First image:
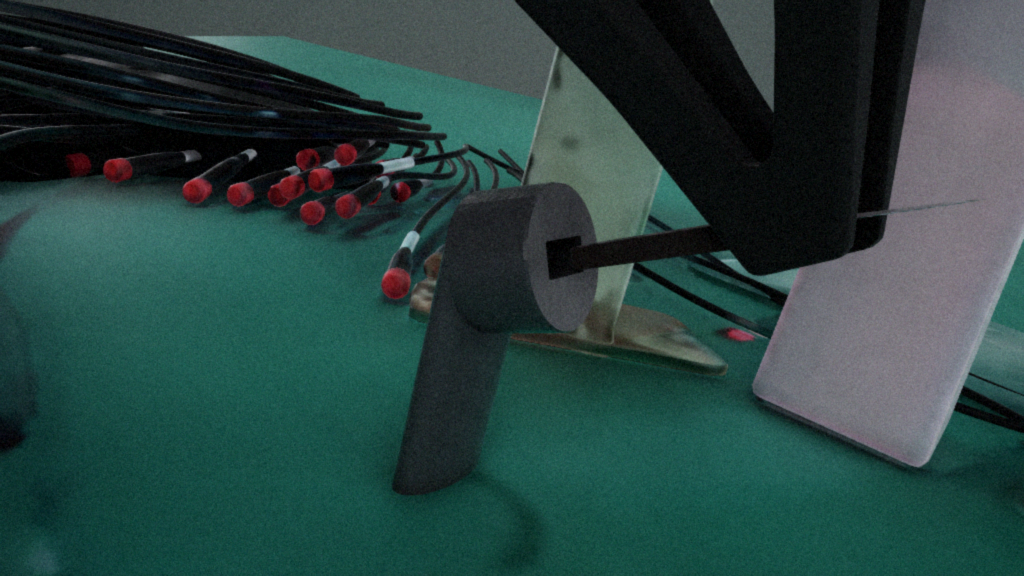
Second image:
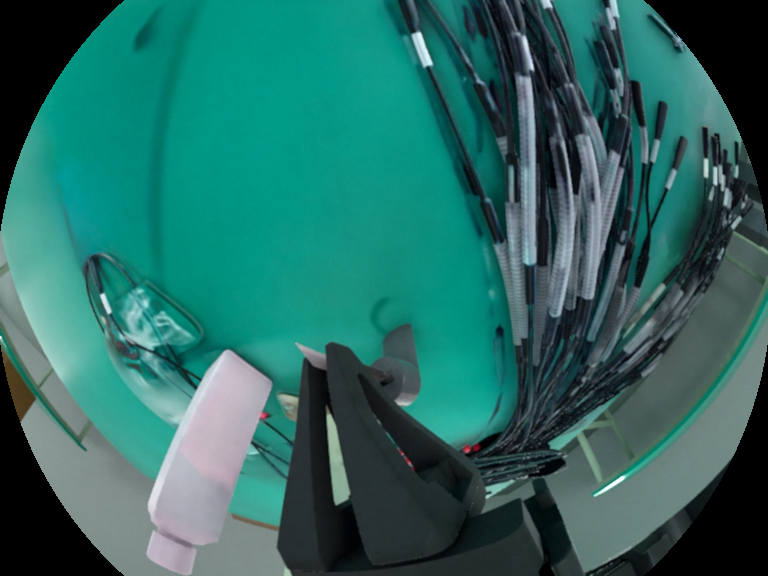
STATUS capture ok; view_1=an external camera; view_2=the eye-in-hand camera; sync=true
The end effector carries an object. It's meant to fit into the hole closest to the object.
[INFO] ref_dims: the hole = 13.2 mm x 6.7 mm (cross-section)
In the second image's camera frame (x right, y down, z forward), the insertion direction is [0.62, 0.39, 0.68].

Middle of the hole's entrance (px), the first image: (565, 257)
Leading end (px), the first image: (585, 256)
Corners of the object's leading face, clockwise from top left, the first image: (565, 248), (601, 241), (605, 262), (569, 271)
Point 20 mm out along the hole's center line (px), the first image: (672, 250)
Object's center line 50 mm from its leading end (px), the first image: (877, 213)
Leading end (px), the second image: (377, 379)
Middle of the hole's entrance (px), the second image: (383, 380)
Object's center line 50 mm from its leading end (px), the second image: (314, 358)
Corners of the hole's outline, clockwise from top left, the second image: (372, 380), (390, 369), (394, 380), (375, 391)
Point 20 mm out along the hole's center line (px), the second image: (356, 374)
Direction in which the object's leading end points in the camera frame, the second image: [0.46, 0.44, 0.78]
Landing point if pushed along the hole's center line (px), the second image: (382, 380)
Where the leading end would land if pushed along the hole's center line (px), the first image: (566, 257)
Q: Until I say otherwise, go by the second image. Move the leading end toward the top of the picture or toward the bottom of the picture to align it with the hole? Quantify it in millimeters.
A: 0 mm
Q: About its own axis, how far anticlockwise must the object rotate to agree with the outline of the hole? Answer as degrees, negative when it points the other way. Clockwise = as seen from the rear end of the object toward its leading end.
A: -1.0
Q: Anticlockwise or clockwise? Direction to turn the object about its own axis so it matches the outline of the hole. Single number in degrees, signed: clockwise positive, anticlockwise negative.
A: 1.0
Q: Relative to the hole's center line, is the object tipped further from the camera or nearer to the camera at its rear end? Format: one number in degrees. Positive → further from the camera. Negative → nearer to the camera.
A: -11.2
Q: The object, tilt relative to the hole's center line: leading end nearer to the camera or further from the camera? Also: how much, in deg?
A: Further, 11.2°
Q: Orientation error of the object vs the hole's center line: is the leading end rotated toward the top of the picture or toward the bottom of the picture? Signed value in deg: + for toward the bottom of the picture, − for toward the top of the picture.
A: 2.7
